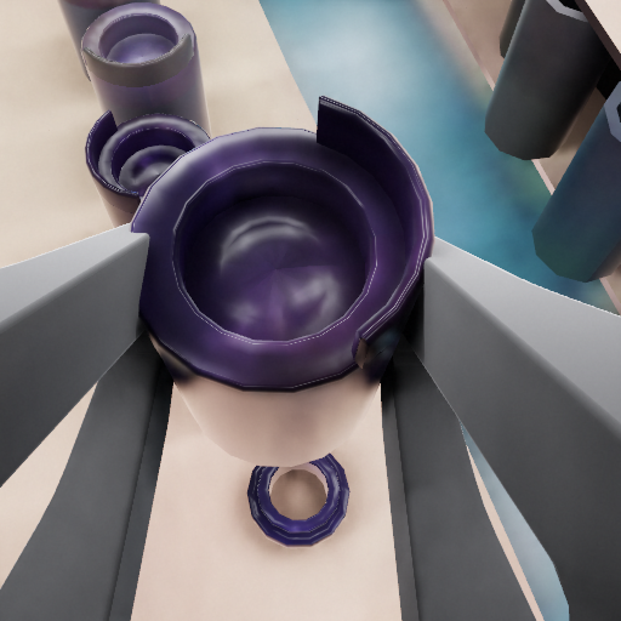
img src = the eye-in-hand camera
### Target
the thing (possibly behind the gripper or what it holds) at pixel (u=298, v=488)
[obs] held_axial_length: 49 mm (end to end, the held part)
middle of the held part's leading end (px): (279, 370)
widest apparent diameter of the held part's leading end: 193 px
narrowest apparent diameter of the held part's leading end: 183 px
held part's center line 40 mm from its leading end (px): (275, 260)
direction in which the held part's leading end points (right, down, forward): [-0.03, 0.37, 0.93]
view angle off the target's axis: 11 degrees
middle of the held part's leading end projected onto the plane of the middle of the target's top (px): (284, 466)

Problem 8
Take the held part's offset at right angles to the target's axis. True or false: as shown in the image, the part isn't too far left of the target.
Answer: False

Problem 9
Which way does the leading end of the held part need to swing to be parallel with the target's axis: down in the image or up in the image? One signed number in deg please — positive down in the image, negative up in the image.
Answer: +4

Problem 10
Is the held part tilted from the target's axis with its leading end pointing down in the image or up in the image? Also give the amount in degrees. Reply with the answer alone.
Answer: up, 4 degrees

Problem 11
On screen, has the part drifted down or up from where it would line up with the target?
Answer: Up

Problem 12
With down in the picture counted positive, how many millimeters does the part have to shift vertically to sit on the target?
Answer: 5.4 mm
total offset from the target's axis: 6.4 mm
